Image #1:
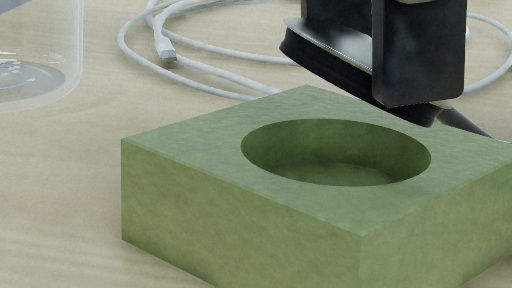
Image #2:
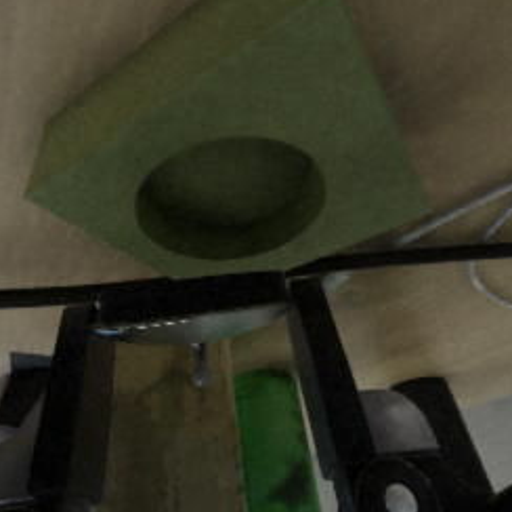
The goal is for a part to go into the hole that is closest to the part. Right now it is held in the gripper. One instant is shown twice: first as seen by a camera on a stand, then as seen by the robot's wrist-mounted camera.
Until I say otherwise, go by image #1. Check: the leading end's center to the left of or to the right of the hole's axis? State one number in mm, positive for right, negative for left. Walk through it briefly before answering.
Leading end at (354, 87), hole at (335, 149)
Gap along the axis ≈ 22.5 mm
Pushed straight in, it lands at (348, 165)
Its miss has a component of 13.9 px right
Scale that way ≈ 3.54 px/mm
Offset = 13.9 / 3.54 = 3.9 mm
So: +3.9

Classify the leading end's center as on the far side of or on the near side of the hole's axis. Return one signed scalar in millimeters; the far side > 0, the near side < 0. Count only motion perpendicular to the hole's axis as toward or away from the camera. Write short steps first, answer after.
Image #1: leading end at (354, 87), hole at (335, 149)
Image #2: leading end at (192, 283), hole at (231, 209)
Let g be the gap along the axis, d the offset away from image #1's camera, and s the offset to the right in image #1
s ≈ 3.9 mm
In image #1 it looks 17.0 mm out along the axis: 0.94 g + 0.35 d = 17.0
In image #2 it looks -12.2 mm across the axis (right is positive): 0.9 d - 0.43 s = -12.2
Solving: g = 22.4 mm, d = -11.7 mm
So: -11.7

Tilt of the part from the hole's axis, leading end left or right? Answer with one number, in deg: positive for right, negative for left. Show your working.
Leading end at (354, 87)
10 mm back along its center line: (371, 54)
If it were straight, that would be at (357, 51)
The difference has a component of 15.0 px right
At about 3.77 px/mm, that's 15.0 / 3.77 = 4.0 mm
Its back end leans asin(4.0 / 10) = 24° that way, so its leading end points left
So: -24

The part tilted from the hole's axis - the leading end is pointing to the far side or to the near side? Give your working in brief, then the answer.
If it were straight, the part would be seen about 73° from end-on
It's seen about 85° from end-on
Its back end leans 85 - 73 = 12° to the far side, so its leading end points to the near side
So: Near side

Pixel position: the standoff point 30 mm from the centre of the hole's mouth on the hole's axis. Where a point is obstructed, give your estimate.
(342, 48)

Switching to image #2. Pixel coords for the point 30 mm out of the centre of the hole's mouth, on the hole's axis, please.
(245, 306)

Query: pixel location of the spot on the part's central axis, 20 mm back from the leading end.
(201, 367)

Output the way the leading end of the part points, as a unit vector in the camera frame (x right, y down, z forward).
[-0.12, -0.97, 0.22]

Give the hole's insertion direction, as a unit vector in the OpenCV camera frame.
[-0.09, -0.78, 0.63]

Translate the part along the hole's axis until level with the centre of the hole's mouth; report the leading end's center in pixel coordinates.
(188, 212)
